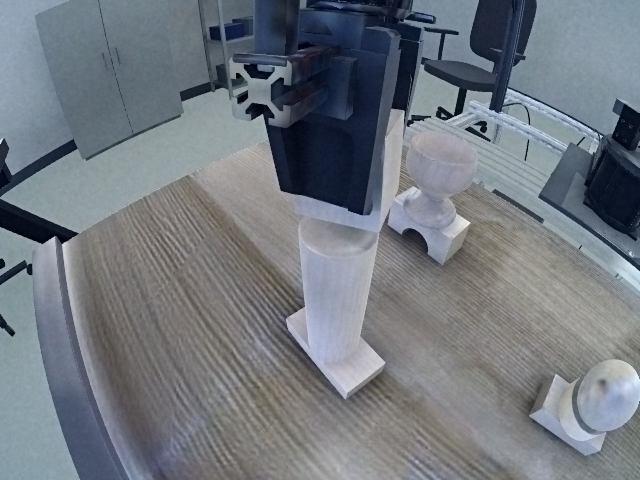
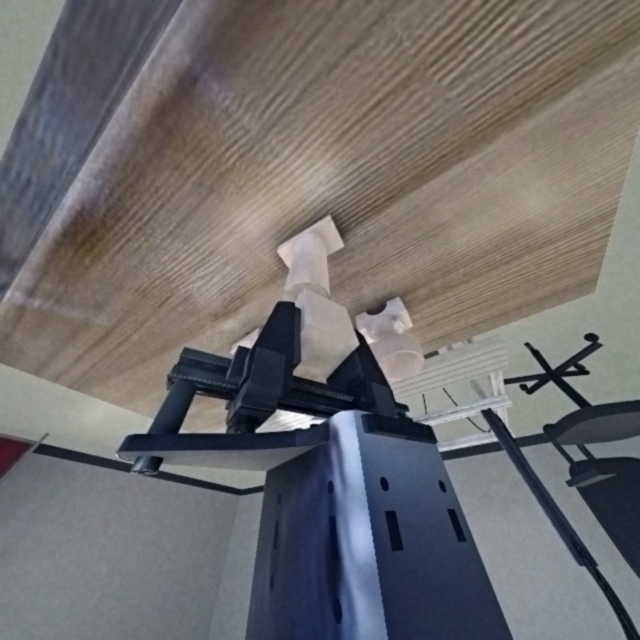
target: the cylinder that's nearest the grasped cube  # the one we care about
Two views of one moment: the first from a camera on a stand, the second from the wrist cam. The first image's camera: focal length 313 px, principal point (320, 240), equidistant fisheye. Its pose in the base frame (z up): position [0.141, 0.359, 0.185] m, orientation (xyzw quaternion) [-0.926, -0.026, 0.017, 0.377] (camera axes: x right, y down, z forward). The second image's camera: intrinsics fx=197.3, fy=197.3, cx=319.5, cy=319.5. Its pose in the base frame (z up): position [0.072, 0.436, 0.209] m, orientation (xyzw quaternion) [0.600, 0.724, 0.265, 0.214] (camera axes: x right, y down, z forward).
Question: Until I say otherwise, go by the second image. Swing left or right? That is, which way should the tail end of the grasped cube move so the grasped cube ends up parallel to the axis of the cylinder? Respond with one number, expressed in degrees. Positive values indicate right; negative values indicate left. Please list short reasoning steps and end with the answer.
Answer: Leading end at (313, 316)
30 mm back along its center line: (317, 353)
If it were straight, that would be at (311, 354)
The difference has a component of 5.8 px right
At about 2.05 px/mm, that's 5.8 / 2.05 = 2.8 mm
Its tail end leans asin(2.8 / 30) = 5° that way, so its leading end points left
Answer: -5

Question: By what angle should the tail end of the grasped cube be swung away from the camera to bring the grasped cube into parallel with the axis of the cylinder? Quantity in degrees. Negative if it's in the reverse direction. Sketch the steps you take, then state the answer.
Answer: Leading end at (313, 316)
30 mm back along its center line: (317, 353)
If it were straight, that would be at (311, 354)
The difference has a component of 1.3 px towards the camera
At about 1.35 px/mm, that's 1.3 / 1.35 = 1.0 mm
Its tail end leans asin(1.0 / 30) = 2° that way, so its leading end points away from the camera
Answer: 2

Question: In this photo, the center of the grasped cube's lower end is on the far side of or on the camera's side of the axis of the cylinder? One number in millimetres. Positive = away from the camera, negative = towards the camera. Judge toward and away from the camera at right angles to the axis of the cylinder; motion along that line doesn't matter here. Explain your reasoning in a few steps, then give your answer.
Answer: The second image: leading end at (313, 316), cylinder at (306, 302)
The first image: leading end at (350, 200), cylinder at (338, 226)
Let g be the gap along the axis, d the offset away from the second image's camera, and s the offset to the right in the second image
s ≈ 4.4 mm
In the second image it looks 8.2 mm out along the axis: 0.57 g + 0.82 d - 0.03 s = 8.2
In the first image it looks 3.7 mm across the axis (right is positive): 0.99 d - 0.12 s = 3.7
Solving: g = 8.5 mm, d = 4.3 mm
Answer: 4.3
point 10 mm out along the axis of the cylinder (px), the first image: (339, 205)
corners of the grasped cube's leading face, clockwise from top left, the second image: (303, 287), (346, 307), (320, 339), (280, 325)
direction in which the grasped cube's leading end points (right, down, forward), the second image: [-0.11, -0.62, 0.78]
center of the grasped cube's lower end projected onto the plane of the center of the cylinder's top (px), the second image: (313, 308)
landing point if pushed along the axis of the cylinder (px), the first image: (349, 218)

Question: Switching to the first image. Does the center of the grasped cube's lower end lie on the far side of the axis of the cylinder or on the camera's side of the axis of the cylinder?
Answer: far side
